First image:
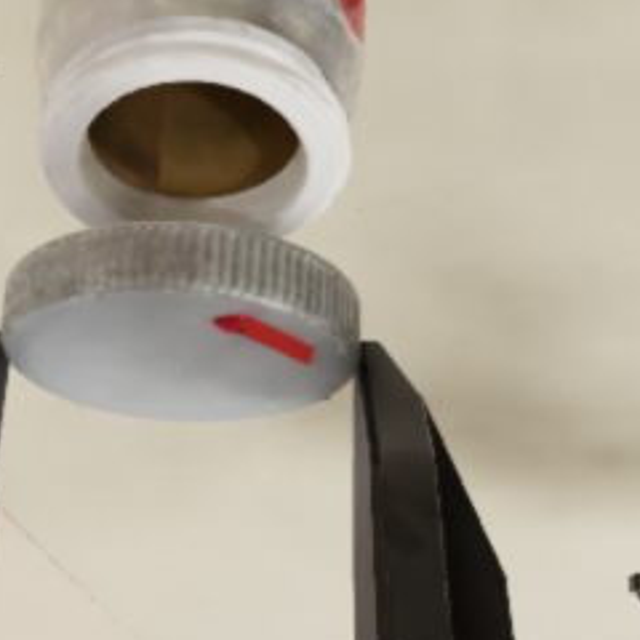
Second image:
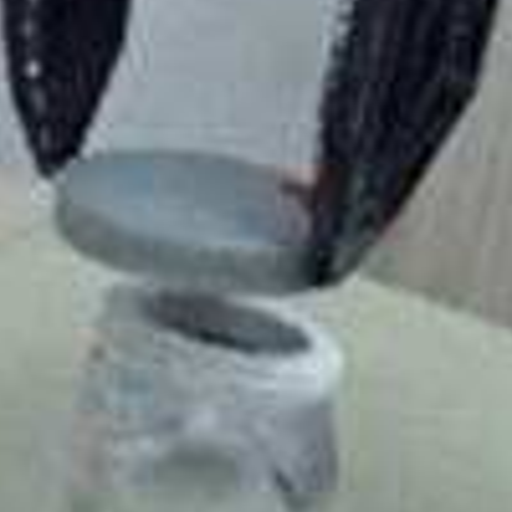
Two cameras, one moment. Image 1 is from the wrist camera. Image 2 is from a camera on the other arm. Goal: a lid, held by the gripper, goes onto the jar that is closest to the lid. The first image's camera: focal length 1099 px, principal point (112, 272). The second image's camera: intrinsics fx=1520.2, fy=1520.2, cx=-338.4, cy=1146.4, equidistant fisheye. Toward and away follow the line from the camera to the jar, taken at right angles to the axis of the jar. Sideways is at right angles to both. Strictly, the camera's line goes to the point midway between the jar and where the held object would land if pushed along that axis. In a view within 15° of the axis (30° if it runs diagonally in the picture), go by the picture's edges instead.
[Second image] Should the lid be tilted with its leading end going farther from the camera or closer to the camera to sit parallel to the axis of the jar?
closer
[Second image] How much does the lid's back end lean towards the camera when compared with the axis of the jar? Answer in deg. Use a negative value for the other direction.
8
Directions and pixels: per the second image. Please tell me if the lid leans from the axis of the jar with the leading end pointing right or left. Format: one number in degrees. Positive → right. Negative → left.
4
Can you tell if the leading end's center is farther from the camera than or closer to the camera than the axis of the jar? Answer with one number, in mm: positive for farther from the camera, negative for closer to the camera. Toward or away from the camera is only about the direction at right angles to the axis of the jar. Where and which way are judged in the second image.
-9.6
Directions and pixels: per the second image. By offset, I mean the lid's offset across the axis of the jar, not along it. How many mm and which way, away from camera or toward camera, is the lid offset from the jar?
9.6 mm toward the camera.
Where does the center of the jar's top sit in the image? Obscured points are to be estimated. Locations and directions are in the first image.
(189, 169)
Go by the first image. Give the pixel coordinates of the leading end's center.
(180, 306)
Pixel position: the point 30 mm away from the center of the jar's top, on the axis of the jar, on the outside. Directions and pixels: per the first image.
(177, 346)
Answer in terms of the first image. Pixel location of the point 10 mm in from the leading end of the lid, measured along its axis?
(176, 370)
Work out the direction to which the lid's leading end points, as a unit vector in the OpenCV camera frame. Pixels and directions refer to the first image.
[0.08, -0.89, 0.45]
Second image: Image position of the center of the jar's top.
(222, 318)
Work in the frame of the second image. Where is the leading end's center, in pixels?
(201, 239)
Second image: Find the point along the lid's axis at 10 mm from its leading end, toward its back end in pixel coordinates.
(206, 185)
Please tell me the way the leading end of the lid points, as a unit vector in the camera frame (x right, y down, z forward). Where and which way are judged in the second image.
[0.10, 0.57, 0.82]
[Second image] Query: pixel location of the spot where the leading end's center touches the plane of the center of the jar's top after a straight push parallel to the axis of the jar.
(185, 324)
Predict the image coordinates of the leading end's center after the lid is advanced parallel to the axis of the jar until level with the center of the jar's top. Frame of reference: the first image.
(186, 218)
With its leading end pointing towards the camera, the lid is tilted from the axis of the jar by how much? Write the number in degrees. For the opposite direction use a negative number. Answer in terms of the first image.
9
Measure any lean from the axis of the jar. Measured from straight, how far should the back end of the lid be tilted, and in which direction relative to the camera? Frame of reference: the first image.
9°, toward the camera
